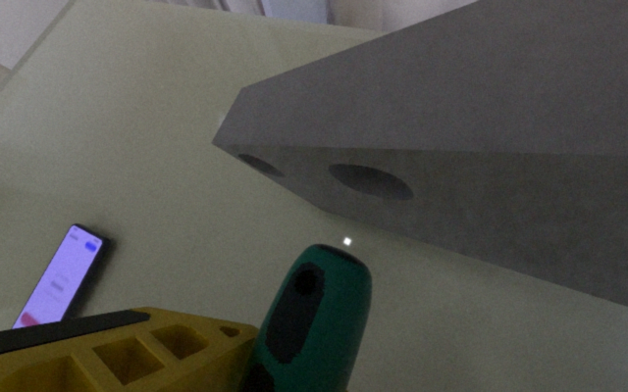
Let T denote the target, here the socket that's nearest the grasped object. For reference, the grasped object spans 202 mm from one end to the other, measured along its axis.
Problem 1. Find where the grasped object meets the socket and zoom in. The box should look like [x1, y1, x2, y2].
[120, 32, 480, 392]
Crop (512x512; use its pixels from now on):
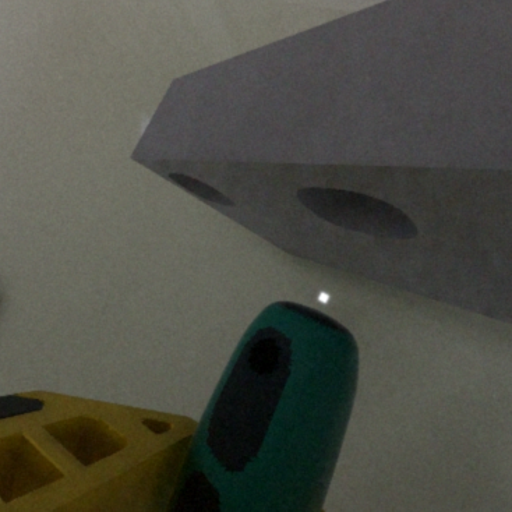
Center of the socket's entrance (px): (353, 214)
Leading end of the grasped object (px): (317, 309)
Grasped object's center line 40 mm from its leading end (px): (246, 489)
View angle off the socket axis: 72°
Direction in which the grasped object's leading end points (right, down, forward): [0.40, -0.90, 0.20]
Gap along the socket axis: 26.2 mm
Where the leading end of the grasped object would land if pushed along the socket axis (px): (355, 211)
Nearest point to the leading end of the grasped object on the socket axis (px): (315, 308)
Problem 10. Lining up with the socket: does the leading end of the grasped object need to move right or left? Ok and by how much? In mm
Left, 0.3 mm
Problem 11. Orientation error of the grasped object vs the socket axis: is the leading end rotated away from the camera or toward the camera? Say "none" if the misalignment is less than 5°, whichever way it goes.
none
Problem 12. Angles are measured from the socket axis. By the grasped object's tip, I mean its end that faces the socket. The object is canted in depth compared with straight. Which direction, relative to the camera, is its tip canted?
Away from the camera
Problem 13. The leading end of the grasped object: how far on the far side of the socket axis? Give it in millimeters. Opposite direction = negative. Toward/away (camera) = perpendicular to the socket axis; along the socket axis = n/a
-3.0
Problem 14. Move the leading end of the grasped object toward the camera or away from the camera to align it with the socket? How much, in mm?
Away, 3.0 mm
